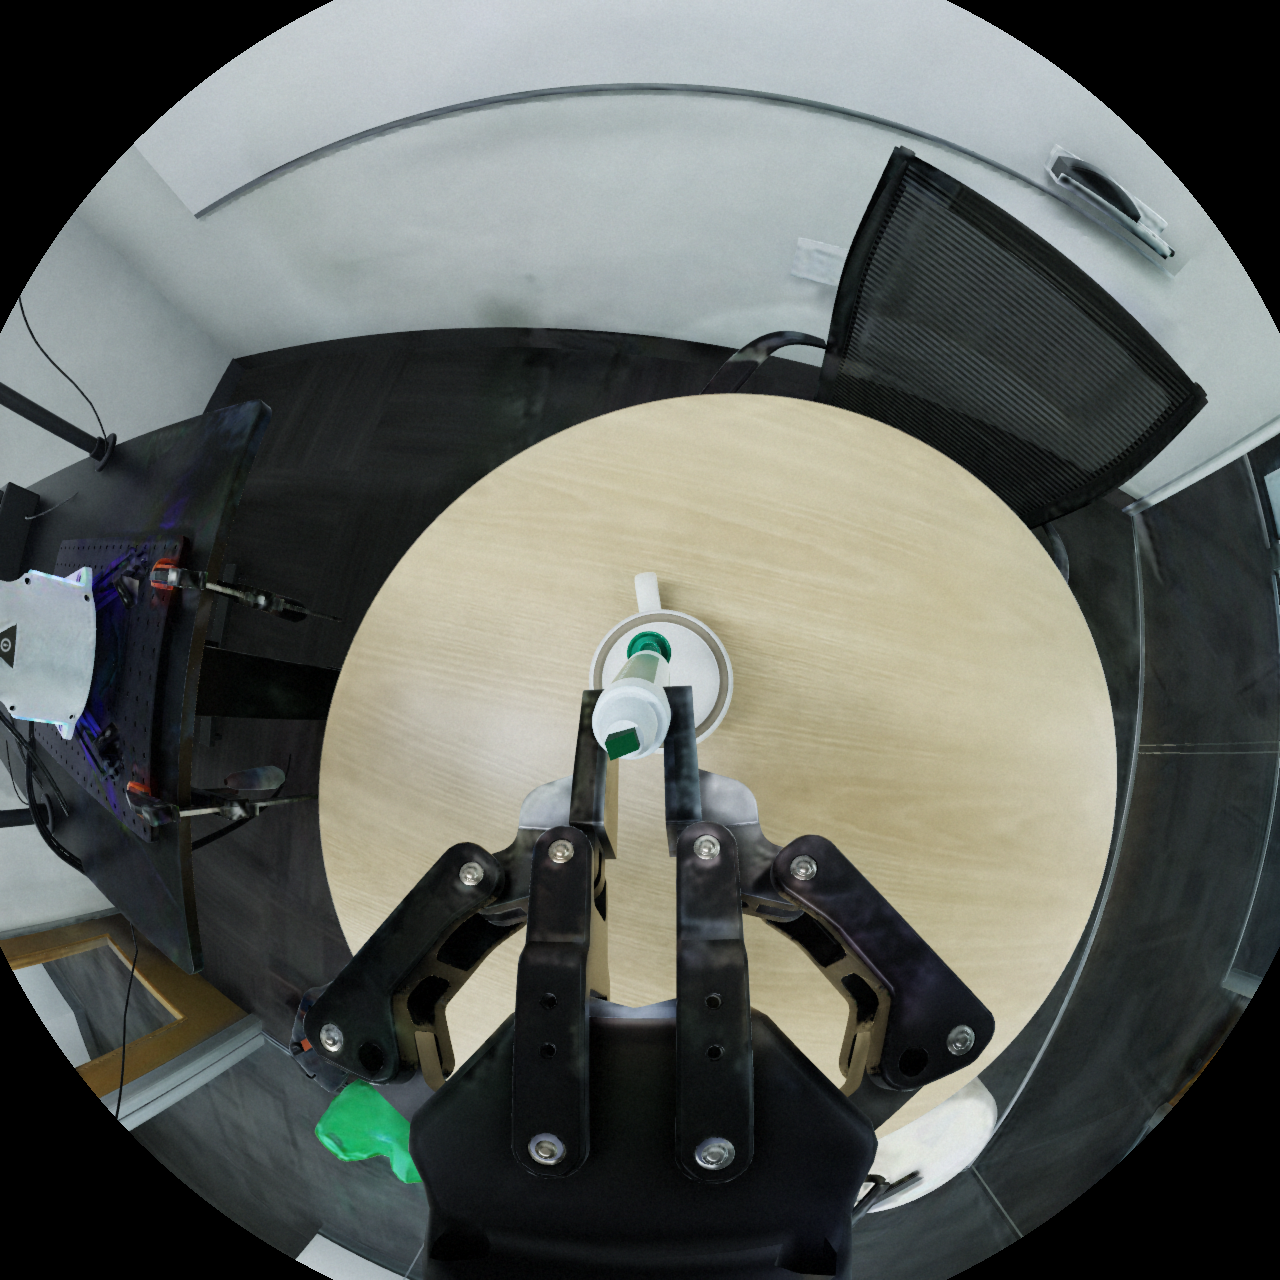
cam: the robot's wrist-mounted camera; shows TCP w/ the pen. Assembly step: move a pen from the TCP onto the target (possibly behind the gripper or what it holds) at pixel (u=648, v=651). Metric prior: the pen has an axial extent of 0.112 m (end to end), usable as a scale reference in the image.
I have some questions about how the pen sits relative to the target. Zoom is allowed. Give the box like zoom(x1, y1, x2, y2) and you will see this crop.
zoom(600, 620, 710, 730)
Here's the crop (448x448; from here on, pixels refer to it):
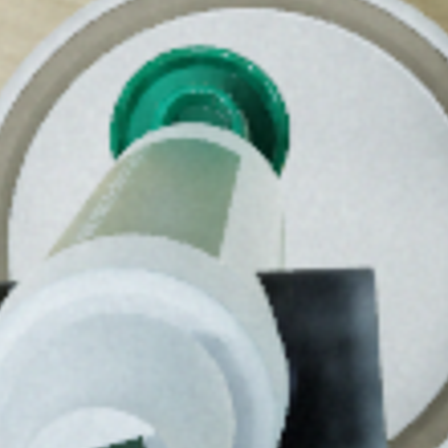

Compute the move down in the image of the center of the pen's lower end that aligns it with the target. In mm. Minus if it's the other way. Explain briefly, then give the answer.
Lower end at (191, 215), target at (197, 127)
Gap along the axis ≈ 4.3 mm
Pushed straight on, it lands at (193, 219)
Its miss has a component of 92.2 px down in the image
Scale that way ≈ 9.94 px/mm
Offset = 92.2 / 9.94 = 9.3 mm
Final answer: -9.3

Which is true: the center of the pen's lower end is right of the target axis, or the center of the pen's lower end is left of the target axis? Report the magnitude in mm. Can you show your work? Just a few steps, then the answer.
Lower end at (191, 215), target at (197, 127)
Gap along the axis ≈ 4.3 mm
Pushed straight on, it lands at (193, 219)
Its miss has a component of 3.8 px left
Scale that way ≈ 10.0 px/mm
Offset = 3.8 / 10.0 = 0.4 mm
Final answer: Left, 0.4 mm

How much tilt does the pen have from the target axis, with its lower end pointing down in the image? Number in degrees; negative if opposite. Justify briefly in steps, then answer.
Lower end at (191, 215)
50 mm back along its center line: (165, 295)
If it were straight, that would be at (158, 154)
The difference has a component of 139.5 px down in the image
At about 13.71 px/mm, that's 139.5 / 13.71 = 10.2 mm
Its top leans asin(10.2 / 50) = 12° that way, so its lower end points up in the image
Final answer: -12
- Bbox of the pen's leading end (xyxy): [98, 122, 285, 308]
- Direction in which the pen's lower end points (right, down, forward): [0.05, -0.05, 1.00]
